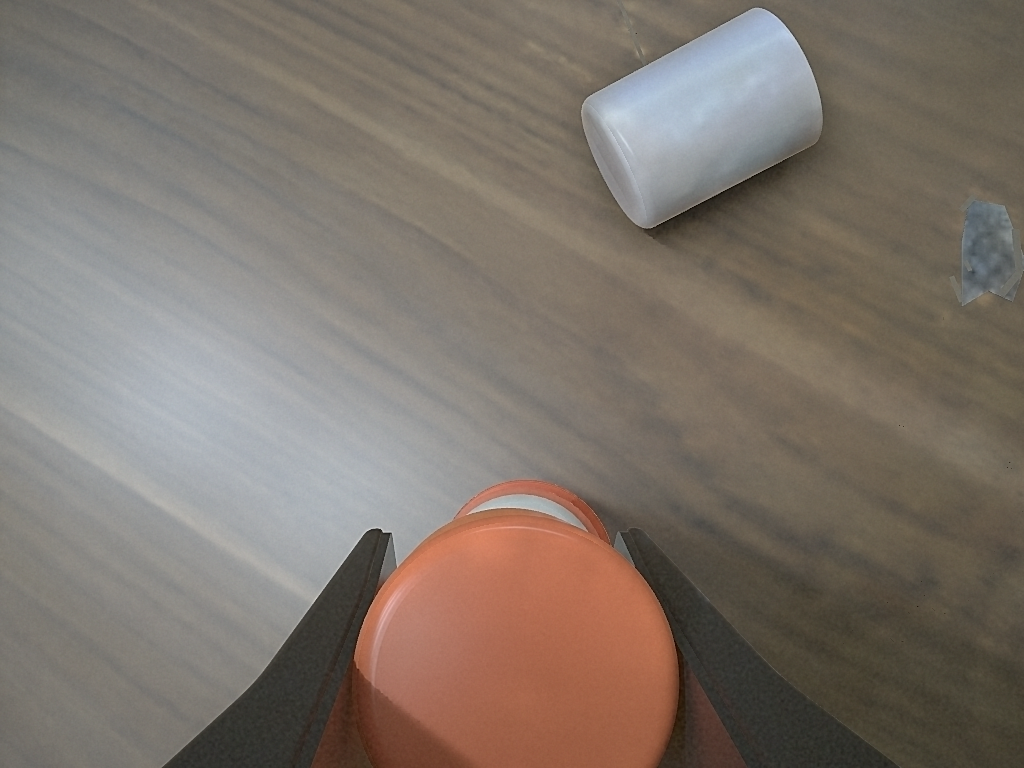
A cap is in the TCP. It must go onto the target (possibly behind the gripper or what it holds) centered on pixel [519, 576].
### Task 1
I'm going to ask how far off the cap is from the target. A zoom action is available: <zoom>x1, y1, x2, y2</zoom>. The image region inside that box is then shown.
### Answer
<zoom>320, 348, 740, 768</zoom>
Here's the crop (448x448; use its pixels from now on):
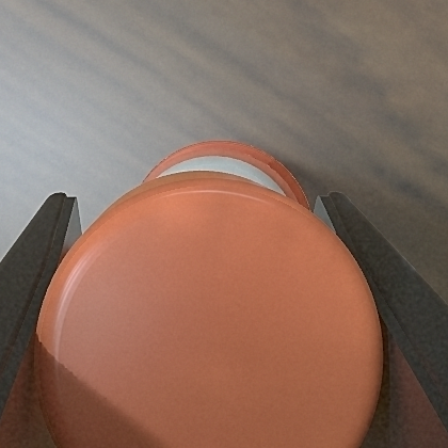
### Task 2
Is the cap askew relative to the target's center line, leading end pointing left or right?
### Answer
left
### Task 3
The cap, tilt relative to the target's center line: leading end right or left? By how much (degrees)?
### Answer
6 degrees left
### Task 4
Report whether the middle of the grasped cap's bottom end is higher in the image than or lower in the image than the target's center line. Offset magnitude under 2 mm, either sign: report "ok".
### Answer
lower
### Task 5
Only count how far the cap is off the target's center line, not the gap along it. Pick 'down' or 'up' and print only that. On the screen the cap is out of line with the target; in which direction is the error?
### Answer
down
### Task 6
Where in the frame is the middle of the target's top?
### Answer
(212, 244)
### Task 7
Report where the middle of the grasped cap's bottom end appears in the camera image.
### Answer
(201, 308)
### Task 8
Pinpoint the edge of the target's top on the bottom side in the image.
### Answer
(212, 334)
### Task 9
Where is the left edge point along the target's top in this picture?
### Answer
(125, 243)
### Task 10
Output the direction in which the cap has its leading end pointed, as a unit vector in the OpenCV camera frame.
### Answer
[-0.03, 0.11, 0.99]
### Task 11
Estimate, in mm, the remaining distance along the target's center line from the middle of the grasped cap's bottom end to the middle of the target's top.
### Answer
Can't tell exactly from nearly end-on: roughly 23 to 38 mm. A side view would settle it.
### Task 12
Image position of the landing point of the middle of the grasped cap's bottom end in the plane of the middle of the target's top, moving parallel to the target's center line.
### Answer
(217, 275)
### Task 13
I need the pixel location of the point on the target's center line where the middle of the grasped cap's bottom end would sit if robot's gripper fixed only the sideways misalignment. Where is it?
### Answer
(194, 268)
